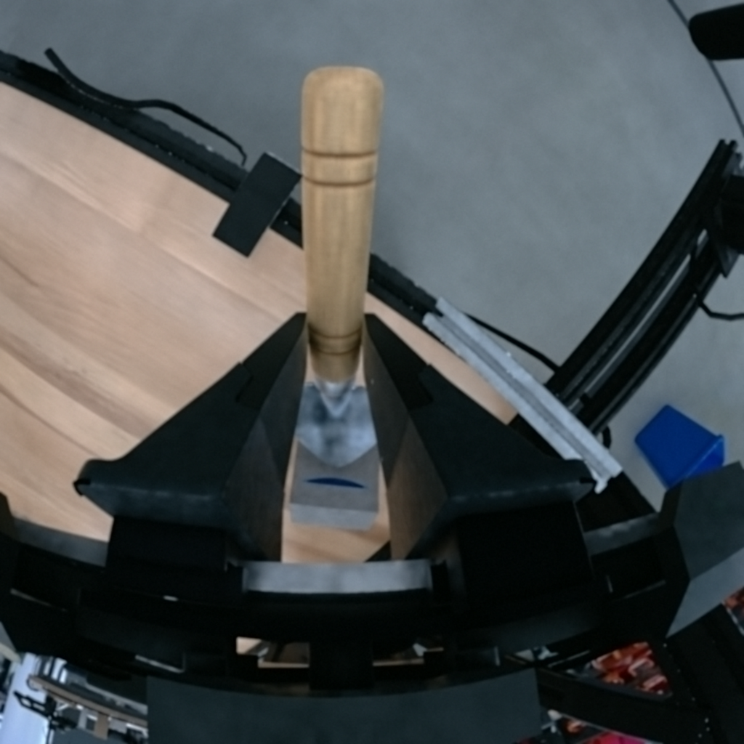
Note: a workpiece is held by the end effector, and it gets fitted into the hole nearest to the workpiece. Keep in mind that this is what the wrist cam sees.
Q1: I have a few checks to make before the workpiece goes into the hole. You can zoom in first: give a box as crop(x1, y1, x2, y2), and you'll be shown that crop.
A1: crop(210, 330, 420, 540)
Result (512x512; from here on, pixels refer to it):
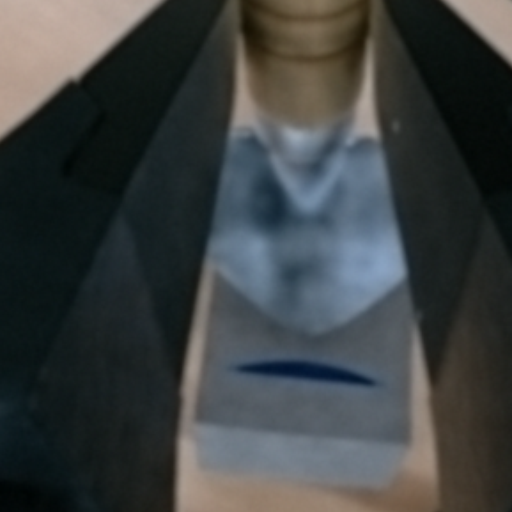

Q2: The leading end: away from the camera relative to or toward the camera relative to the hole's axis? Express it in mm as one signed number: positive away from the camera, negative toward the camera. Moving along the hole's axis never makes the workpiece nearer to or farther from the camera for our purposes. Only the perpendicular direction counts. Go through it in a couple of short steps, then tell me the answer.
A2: Leading end at [308, 333], hole at [306, 370]
Gap along the axis ≈ 14.3 mm
Pushed straight in, it lands at [303, 358]
Its miss has a component of 11.1 px away from the camera
Scale that way ≈ 3.91 px/mm
Offset = 11.1 / 3.91 = 2.8 mm
Answer: 2.8

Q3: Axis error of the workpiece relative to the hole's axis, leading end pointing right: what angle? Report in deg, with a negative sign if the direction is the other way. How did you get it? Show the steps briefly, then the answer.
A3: Leading end at [308, 333]
50 mm back along its center line: [307, 208]
If it were straight, that would be at [333, 210]
The difference has a component of 26.2 px left
At about 5.82 px/mm, that's 26.2 / 5.82 = 4.5 mm
Its rear end leans asin(4.5 / 50) = 5° that way, so its leading end points right
Answer: 5

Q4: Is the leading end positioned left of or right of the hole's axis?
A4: Left
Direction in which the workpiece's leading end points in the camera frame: [-0.08, 0.64, 0.76]
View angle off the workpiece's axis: 25°
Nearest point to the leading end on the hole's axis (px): [312, 345]
